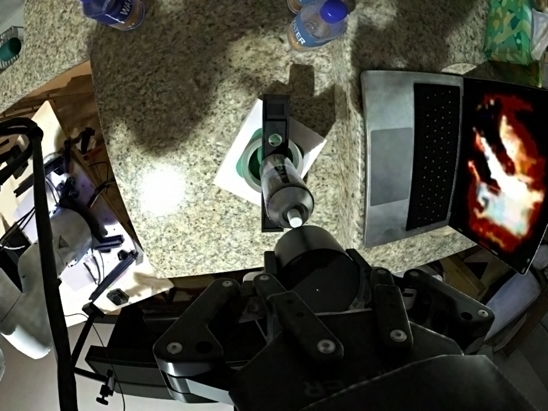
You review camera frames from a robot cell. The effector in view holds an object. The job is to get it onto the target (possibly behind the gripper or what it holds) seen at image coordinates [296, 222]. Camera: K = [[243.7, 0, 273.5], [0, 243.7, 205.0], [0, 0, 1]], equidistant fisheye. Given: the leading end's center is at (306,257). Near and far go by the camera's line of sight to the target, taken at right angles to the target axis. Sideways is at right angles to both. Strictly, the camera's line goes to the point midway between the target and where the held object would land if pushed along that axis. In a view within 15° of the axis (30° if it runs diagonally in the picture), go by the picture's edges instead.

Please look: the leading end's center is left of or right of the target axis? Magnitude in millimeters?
2.5 mm left
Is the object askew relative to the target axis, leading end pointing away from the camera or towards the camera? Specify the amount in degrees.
16° away
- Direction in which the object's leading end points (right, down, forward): [-0.04, -0.20, 0.98]
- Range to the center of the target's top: 22.6 cm
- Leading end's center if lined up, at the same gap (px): (309,256)
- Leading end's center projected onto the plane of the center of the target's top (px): (294,224)
